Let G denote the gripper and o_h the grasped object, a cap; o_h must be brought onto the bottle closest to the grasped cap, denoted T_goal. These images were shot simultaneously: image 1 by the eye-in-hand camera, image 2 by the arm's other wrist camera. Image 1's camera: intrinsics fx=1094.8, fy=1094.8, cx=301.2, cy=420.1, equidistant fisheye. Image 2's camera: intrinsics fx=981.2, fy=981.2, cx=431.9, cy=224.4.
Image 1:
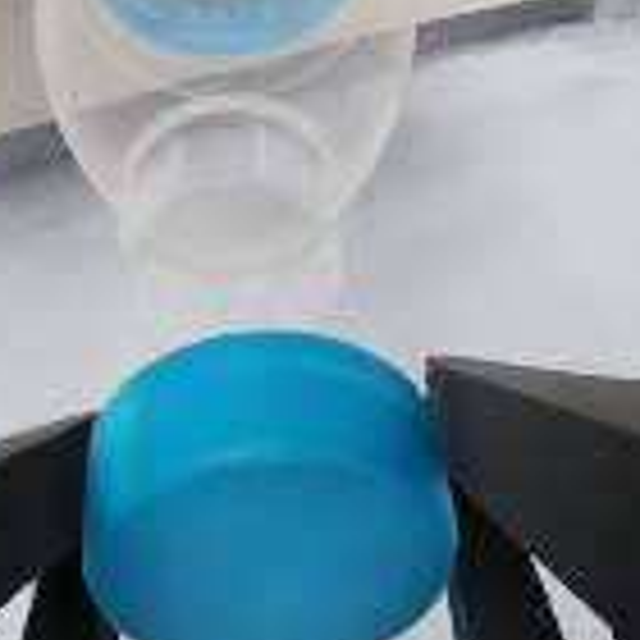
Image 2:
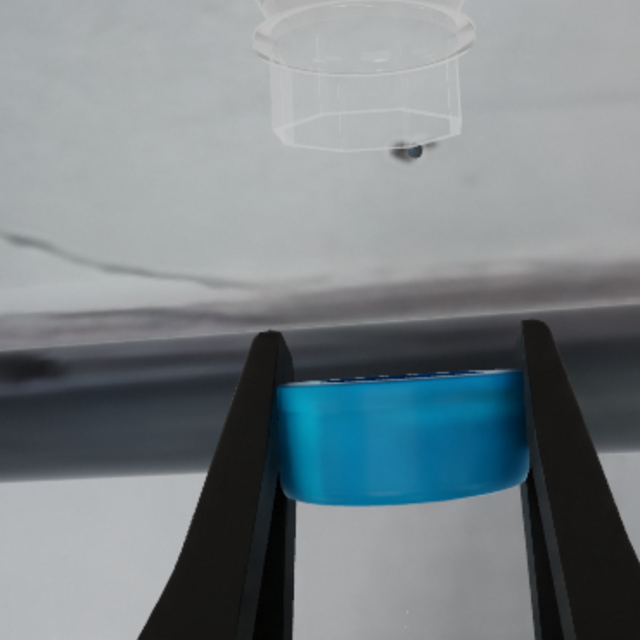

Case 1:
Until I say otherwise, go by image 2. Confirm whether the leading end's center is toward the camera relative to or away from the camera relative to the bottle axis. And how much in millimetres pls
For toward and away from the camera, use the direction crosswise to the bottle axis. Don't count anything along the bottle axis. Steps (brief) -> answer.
Image 2: leading end at [400, 377], bottle at [369, 131]
Image 1: leading end at [264, 460], bottle at [233, 266]
Let g be the gap along the axis, d the offset away from image 2's camera, and s the offset to the right in image 2
s ≈ 2.3 mm
In image 2 it looks 32.2 mm out along the axis: 0.98 g + 0.22 d = 32.2
In image 1 it looks 18.1 mm out along the axis: 0.61 g + 0.79 d - 0.04 s = 18.1
Solving: g = 33.5 mm, d = -2.8 mm
So: 2.8 mm toward
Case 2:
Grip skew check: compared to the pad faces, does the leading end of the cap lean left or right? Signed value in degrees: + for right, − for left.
-1
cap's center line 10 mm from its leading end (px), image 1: [269, 544]
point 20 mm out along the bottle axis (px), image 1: [238, 383]
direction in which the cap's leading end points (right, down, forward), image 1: [-0.07, -0.71, 0.71]
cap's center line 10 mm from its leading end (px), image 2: [404, 454]
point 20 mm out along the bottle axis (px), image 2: [377, 275]
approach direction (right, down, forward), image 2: [-0.06, -0.99, 0.12]
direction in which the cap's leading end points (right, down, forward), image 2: [-0.06, -0.99, 0.13]
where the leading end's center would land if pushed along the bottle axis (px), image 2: [386, 126]
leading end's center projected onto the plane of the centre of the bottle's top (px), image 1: [251, 245]
